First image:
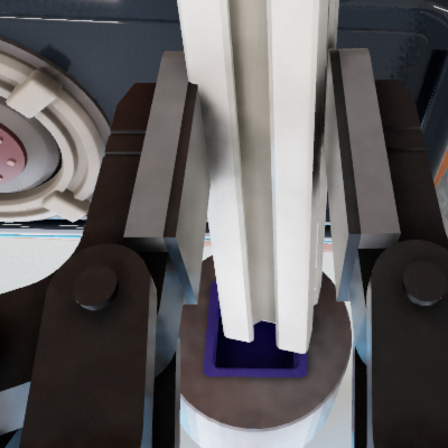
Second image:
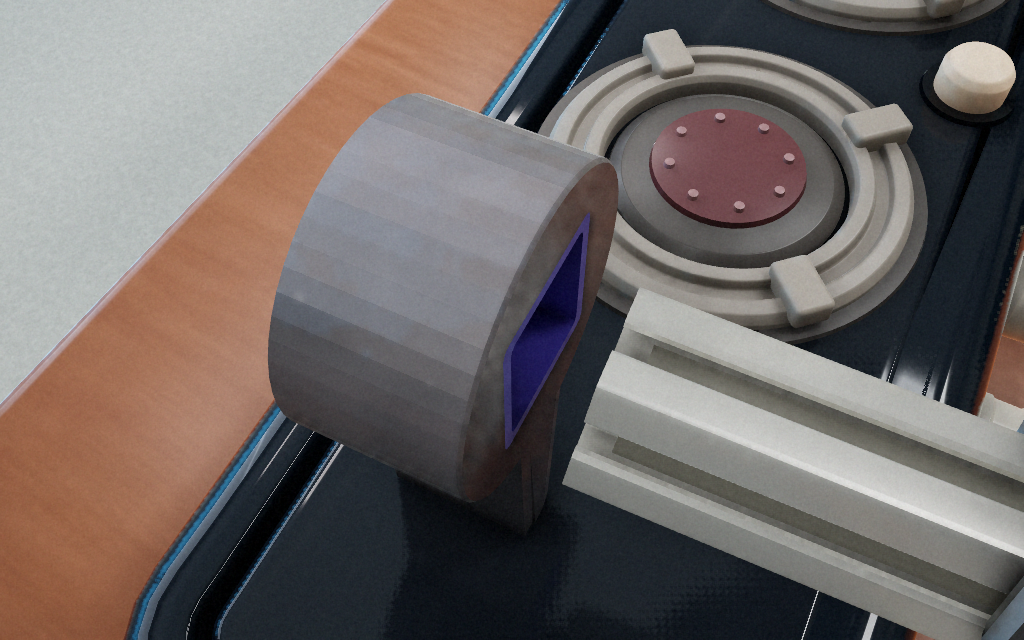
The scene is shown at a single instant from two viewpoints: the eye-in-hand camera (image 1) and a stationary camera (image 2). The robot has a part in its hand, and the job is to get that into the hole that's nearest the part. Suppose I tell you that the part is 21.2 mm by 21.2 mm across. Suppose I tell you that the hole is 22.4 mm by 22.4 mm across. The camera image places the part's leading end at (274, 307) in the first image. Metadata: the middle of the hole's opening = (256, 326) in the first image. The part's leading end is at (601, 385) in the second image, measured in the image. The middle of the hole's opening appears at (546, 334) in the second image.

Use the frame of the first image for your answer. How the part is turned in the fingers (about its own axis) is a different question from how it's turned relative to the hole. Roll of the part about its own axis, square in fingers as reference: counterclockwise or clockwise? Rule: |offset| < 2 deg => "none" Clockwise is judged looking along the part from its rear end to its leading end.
Clockwise

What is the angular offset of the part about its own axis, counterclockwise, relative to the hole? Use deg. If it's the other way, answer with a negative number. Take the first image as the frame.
-13.8

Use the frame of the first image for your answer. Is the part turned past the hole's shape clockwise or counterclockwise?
clockwise

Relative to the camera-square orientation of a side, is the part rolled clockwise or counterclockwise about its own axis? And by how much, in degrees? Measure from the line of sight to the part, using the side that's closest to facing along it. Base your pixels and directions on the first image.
Clockwise, 15.2 deg

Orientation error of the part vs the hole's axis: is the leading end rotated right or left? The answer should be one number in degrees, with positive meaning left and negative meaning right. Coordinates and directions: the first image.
-4.4

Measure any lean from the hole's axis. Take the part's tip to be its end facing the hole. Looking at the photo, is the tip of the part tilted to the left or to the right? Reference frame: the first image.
To the right.

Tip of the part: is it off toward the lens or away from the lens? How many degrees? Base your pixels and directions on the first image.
Toward the lens, 5.2°

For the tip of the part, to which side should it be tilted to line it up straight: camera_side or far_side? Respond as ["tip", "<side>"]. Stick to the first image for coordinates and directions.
["tip", "far_side"]

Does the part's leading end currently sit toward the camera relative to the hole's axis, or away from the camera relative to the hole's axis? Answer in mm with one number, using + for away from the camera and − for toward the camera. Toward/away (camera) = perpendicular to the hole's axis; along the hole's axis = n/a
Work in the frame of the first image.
+0.5

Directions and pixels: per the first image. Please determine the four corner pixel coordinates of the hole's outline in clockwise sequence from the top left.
(218, 287), (297, 288), (299, 368), (211, 367)

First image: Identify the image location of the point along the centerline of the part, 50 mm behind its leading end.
(270, 166)

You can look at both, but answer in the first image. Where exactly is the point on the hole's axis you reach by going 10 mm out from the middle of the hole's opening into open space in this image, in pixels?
(258, 308)

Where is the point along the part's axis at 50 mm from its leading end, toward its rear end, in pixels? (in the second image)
(960, 529)

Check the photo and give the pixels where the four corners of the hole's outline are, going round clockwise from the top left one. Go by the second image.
(583, 228), (575, 320), (511, 435), (510, 351)

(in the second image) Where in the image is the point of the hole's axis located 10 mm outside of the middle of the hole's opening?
(612, 360)

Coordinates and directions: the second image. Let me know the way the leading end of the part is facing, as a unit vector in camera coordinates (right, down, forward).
[-0.92, -0.36, 0.14]

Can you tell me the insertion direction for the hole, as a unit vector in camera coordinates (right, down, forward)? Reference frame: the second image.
[-0.90, -0.37, 0.25]

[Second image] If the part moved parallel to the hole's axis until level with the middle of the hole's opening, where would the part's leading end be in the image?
(533, 357)

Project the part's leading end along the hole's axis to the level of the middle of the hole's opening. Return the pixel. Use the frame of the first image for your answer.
(272, 325)
